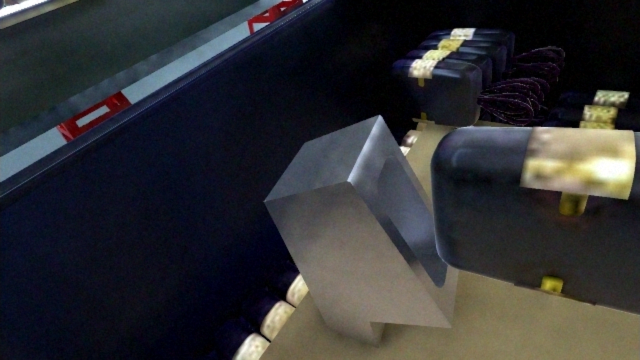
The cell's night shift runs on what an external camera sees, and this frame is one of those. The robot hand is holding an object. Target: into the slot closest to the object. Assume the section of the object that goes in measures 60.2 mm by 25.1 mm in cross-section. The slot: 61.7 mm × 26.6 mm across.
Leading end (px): (436, 199)
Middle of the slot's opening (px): (417, 223)
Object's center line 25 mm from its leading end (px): (508, 210)
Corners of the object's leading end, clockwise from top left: (438, 135), (444, 228), (434, 256), (425, 161)
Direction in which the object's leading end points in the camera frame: [-0.84, -0.12, 0.54]
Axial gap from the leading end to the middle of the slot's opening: 10 mm
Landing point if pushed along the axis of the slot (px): (413, 203)

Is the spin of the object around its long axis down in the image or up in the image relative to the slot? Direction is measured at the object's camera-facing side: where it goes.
Up

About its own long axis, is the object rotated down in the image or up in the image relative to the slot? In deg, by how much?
3° up

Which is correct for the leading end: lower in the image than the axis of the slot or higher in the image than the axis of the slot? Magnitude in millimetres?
8 mm higher

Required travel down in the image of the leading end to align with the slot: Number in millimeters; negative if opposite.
8

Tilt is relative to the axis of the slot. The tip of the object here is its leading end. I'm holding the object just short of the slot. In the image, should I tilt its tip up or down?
Down

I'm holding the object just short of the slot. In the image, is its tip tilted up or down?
Up

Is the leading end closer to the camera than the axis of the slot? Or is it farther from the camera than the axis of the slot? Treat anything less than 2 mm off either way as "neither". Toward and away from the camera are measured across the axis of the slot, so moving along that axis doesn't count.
neither

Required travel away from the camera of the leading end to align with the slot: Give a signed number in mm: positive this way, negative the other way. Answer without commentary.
0

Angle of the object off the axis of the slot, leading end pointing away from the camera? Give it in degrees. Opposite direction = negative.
-8
